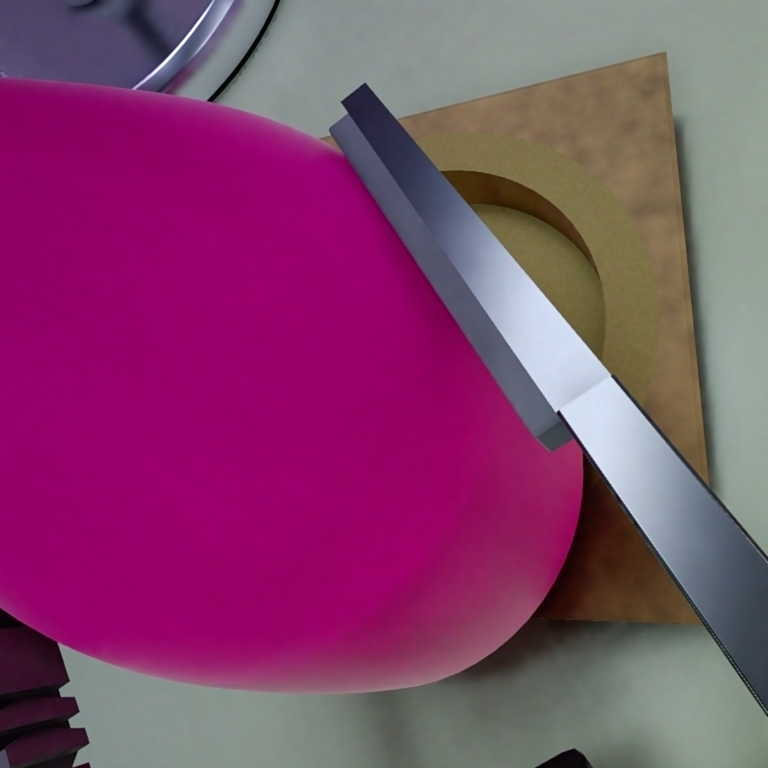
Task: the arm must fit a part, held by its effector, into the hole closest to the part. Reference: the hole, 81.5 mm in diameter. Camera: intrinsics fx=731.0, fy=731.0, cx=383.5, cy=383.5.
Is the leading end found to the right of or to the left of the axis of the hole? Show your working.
Leading end at (380, 473), hole at (414, 333)
Gap along the axis ≈ 6.1 mm
Pushed straight in, it lands at (392, 479)
Its miss has a component of 24.1 px to the left
Scale that way ≈ 4.32 px/mm
Offset = 24.1 / 4.32 = 5.6 mm
Answer: Left
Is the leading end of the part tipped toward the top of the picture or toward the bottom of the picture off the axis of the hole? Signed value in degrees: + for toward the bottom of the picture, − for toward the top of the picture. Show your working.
Leading end at (380, 473)
50 mm back along its center line: (237, 402)
If it were straight, that would be at (239, 410)
The difference has a component of 8.5 px toward the top of the picture
At about 6.66 px/mm, that's 8.5 / 6.66 = 1.3 mm
Its rear end leans asin(1.3 / 50) = 1° that way, so its leading end points toward the bottom of the picture
Answer: 1
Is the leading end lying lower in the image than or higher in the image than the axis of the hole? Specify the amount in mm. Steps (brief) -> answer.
Leading end at (380, 473), hole at (414, 333)
Gap along the axis ≈ 6.1 mm
Pushed straight in, it lands at (392, 479)
Its miss has a component of 142.3 px toward the bottom of the picture
Scale that way ≈ 4.43 px/mm
Offset = 142.3 / 4.43 = 32.1 mm
Answer: 32.1 mm lower
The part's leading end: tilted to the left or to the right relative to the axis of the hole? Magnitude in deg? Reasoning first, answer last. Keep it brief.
Leading end at (380, 473)
50 mm back along its center line: (237, 402)
If it were straight, that would be at (239, 410)
The difference has a component of 2.4 px to the left
At about 5.88 px/mm, that's 2.4 / 5.88 = 0.4 mm
Its rear end leans asin(0.4 / 50) = 0° that way
Answer: 0°
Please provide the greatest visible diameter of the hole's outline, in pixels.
372
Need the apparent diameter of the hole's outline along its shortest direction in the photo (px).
321
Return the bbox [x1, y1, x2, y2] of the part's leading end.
[215, 292, 583, 687]
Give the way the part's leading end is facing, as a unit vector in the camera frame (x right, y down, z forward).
[0.41, 0.31, 0.86]
